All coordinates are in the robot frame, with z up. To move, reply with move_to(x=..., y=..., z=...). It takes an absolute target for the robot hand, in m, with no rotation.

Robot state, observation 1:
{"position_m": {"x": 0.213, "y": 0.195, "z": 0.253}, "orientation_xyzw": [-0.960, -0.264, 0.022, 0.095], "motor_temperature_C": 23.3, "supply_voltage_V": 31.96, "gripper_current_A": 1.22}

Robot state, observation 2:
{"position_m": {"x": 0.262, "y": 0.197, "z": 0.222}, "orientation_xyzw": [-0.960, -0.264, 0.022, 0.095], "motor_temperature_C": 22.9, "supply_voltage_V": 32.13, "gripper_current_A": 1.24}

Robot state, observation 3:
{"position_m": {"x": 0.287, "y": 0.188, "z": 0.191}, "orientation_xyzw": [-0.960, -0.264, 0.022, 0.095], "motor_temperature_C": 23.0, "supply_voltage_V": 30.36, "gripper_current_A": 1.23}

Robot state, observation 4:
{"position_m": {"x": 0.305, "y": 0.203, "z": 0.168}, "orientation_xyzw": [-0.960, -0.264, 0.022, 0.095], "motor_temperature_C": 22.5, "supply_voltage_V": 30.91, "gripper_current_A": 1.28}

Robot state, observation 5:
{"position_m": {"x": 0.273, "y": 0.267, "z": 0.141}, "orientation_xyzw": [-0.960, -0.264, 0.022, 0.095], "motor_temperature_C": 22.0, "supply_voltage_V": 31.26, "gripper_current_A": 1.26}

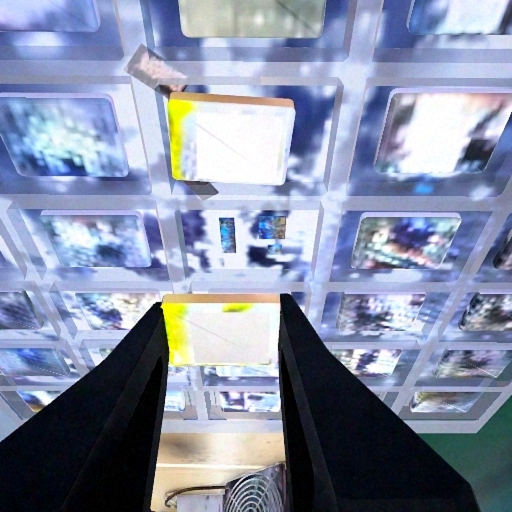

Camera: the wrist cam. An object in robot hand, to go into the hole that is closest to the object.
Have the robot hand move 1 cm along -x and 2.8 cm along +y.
move_to(x=0.263, y=0.295, z=0.141)

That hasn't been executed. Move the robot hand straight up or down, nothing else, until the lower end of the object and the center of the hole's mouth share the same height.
move_to(x=0.273, y=0.267, z=0.108)
